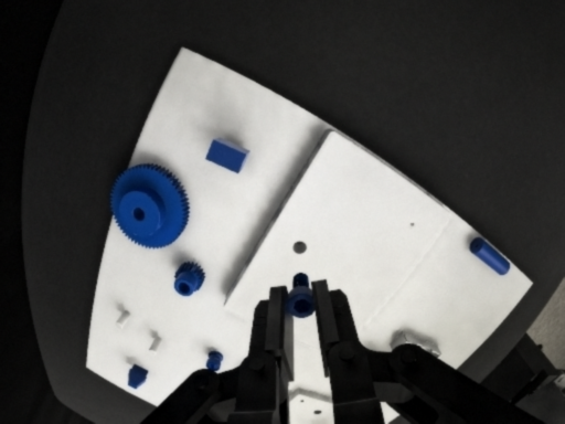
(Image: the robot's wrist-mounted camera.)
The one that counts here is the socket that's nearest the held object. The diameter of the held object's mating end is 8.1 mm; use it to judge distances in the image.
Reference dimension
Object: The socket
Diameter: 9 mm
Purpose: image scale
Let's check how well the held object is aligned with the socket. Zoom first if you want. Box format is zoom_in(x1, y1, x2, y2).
zoom_in(230, 210, 360, 340)
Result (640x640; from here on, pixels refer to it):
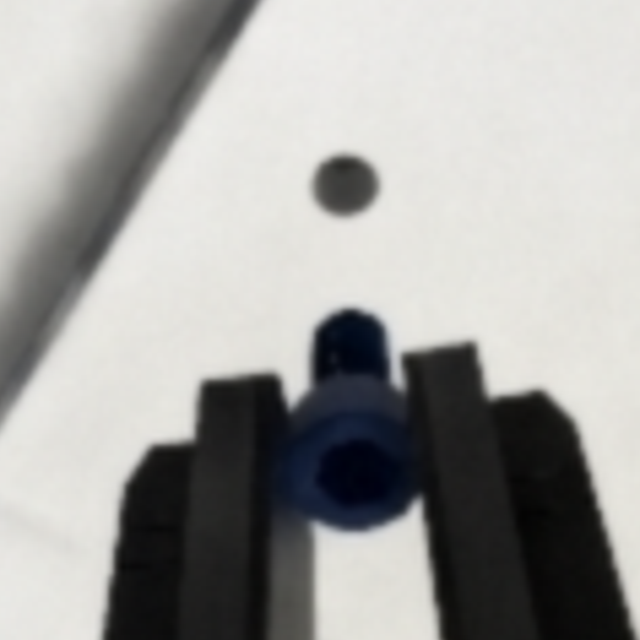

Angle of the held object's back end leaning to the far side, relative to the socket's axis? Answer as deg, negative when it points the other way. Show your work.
Leading end at [349, 342]
20 mm back along its center line: [353, 431]
If it were straight, that would be at [355, 455]
The difference has a component of 22.9 px to the near side
At about 8.43 px/mm, that's 22.9 / 8.43 = 2.7 mm
Its back end leans asin(2.7 / 20) = 8° that way, so its leading end points to the far side
=> -8

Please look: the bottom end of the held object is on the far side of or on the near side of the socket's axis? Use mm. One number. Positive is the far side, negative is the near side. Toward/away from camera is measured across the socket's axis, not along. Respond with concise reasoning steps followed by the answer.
Leading end at [349, 342], socket at [344, 185]
Gap along the axis ≈ 42.6 mm
Pushed straight in, it lands at [340, 169]
Its miss has a component of 16.3 px to the near side
Scale that way ≈ 6.7 px/mm
Offset = 16.3 / 6.7 = 2.4 mm
=> -2.4
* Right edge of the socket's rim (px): [378, 183]
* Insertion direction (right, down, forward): [0.03, -0.33, 0.94]
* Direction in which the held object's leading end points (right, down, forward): [0.04, -0.20, 0.98]
